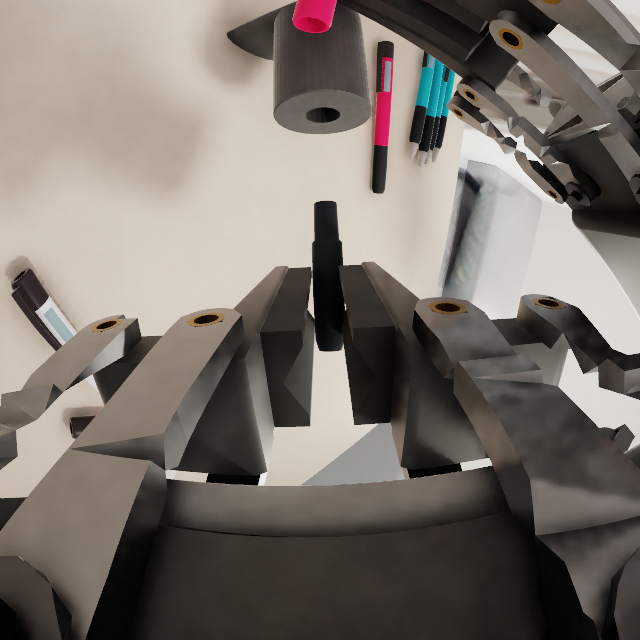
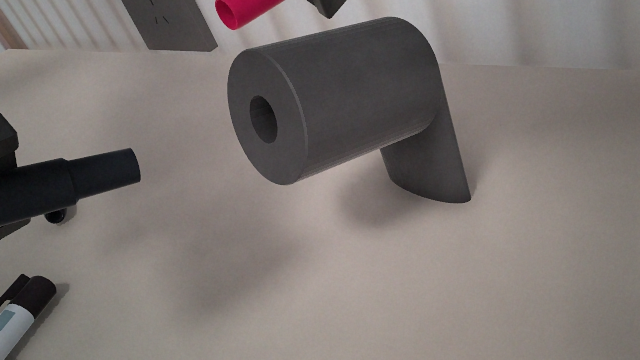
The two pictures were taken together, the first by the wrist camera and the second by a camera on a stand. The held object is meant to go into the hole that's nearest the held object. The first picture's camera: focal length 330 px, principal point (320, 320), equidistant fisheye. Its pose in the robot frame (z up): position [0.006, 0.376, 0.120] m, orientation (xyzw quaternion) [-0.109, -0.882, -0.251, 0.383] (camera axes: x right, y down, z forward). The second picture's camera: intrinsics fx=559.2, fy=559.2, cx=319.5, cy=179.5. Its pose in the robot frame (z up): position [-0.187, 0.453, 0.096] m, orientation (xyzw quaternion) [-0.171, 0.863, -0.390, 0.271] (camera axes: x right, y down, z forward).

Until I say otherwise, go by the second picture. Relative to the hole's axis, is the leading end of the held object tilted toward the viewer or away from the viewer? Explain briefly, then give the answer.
If it were straight, the held object would be seen about 74° from end-on
It's seen about 77° from end-on
Its rear end leans 77 - 74 = 3° away from the viewer, so its leading end points toward the viewer
So: Toward

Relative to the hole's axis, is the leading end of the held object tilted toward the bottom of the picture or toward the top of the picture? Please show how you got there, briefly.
Leading end at (134, 165)
20 mm back along its center line: (37, 189)
If it were straight, that would be at (39, 195)
The difference has a component of 6.8 px toward the top of the picture
At about 4.96 px/mm, that's 6.8 / 4.96 = 1.4 mm
Its rear end leans asin(1.4 / 20) = 4° that way, so its leading end points toward the bottom of the picture
So: Down

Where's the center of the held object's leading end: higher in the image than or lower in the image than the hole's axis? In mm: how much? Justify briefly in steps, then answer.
Leading end at (134, 165), hole at (263, 119)
Gap along the axis ≈ 34.6 mm
Pushed straight in, it lands at (263, 123)
Its miss has a component of 3.4 px toward the bottom of the picture
Scale that way ≈ 3.95 px/mm
Offset = 3.4 / 3.95 = 0.9 mm
So: Lower, 0.9 mm
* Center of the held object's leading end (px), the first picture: (325, 203)
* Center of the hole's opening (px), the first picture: (322, 115)
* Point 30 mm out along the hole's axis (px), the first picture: (326, 190)
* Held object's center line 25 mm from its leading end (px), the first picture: (328, 274)
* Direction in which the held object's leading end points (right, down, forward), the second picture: [0.82, -0.26, 0.51]
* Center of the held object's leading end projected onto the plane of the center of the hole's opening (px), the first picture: (321, 116)

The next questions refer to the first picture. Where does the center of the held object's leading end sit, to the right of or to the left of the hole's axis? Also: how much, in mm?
Left, 0.6 mm
